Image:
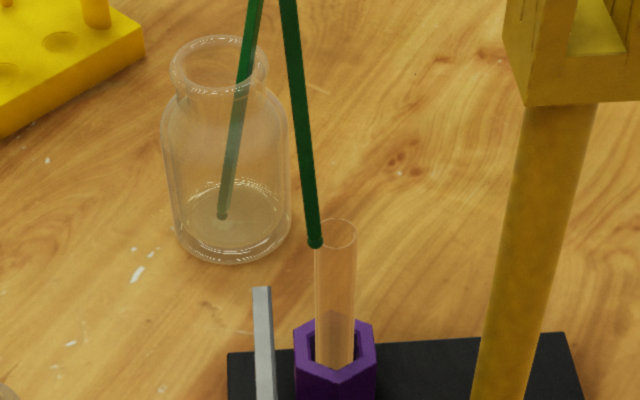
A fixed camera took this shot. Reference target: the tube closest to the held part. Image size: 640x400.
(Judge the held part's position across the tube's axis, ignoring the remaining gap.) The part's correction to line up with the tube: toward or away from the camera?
Away
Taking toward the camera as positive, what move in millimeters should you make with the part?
-7 mm
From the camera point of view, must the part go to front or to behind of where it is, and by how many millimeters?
To behind, 7 mm
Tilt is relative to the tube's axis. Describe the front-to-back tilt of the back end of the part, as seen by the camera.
Leaning away from the camera
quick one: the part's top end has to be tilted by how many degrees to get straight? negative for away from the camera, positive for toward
+5°
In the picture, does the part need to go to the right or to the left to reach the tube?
It needs to go to the right.
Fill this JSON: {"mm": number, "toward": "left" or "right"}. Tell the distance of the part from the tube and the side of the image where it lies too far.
{"mm": 6, "toward": "left"}
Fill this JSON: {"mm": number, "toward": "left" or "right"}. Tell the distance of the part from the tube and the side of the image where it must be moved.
{"mm": 6, "toward": "right"}
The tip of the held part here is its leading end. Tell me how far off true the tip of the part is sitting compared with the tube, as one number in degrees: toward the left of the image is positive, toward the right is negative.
-5°
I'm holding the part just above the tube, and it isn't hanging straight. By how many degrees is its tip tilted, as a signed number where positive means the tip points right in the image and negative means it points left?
5°
